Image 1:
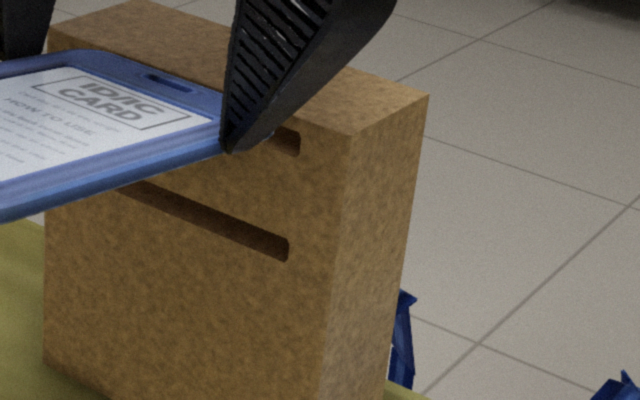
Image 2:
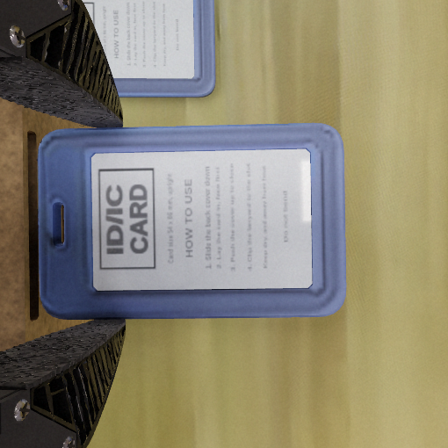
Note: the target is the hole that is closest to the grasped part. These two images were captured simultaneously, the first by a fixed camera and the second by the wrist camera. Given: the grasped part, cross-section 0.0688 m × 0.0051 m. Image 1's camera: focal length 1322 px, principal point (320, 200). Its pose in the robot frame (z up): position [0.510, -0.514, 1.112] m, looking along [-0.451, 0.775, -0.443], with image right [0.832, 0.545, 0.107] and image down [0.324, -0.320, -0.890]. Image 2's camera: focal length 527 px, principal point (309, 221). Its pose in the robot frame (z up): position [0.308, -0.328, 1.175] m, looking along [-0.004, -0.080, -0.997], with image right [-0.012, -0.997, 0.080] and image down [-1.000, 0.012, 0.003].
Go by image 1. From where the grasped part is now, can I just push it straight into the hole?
No. Tilt the grasped part's tail end 5° toward the bottom of the picture and 4° away from the viewer, pivoting on its leading end. Move the grasped part 5.9 mm toward the bottom of the picture and 4.6 mm away from the viewer. Then push it straight in.

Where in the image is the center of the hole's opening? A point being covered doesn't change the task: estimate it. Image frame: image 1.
(194, 107)

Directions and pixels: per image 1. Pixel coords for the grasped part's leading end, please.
(184, 87)

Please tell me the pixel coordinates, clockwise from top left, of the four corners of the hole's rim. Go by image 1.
(98, 59), (301, 133), (298, 159), (97, 83)

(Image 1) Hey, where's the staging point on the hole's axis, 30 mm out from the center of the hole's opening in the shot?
(123, 137)

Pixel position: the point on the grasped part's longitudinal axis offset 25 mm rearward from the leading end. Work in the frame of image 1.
(125, 102)

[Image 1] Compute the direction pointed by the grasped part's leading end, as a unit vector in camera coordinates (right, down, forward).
[0.52, -0.22, 0.82]

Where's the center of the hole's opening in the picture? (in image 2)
(33, 225)

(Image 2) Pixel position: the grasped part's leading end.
(40, 224)

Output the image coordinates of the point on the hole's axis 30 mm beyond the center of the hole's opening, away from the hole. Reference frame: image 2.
(115, 224)

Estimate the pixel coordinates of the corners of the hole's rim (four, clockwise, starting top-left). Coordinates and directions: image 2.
(27, 129), (36, 132), (38, 318), (30, 322)

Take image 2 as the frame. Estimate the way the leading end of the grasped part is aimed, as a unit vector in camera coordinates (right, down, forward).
[-1.00, 0.02, 0.04]

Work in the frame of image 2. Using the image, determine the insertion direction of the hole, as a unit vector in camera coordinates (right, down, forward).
[-1.00, 0.01, -0.08]

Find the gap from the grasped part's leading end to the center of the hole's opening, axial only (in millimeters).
5.7

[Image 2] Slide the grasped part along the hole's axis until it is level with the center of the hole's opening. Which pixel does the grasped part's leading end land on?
(24, 224)

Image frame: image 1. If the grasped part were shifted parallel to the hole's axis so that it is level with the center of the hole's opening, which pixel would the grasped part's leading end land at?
(197, 82)

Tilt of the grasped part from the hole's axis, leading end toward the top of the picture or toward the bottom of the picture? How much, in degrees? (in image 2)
0°
